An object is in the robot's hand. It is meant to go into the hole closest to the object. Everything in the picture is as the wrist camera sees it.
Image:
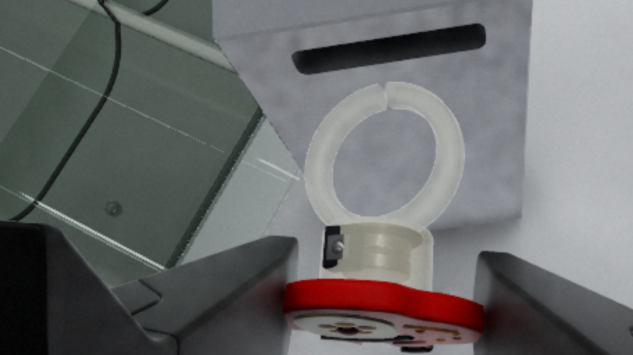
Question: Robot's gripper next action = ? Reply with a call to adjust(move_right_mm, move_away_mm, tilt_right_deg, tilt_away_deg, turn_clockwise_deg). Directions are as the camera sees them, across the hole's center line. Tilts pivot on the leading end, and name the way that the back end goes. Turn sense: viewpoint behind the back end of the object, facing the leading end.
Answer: adjust(0.9, -5.8, 9, 1, 17)
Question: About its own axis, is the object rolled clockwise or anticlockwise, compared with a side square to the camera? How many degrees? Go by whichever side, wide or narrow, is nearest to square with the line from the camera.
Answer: 25.8° anticlockwise
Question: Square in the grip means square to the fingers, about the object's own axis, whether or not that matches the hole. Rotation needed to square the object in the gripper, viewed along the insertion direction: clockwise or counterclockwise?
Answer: Clockwise
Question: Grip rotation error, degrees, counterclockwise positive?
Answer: +26.9°
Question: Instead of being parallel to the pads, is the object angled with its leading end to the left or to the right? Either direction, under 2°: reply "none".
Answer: none
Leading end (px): (386, 86)
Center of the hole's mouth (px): (389, 50)
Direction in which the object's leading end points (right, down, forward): [0.06, -0.91, 0.40]
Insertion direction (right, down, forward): [-0.09, -0.92, 0.39]
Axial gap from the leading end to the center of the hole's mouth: 2.5 mm
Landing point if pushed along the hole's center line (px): (384, 69)
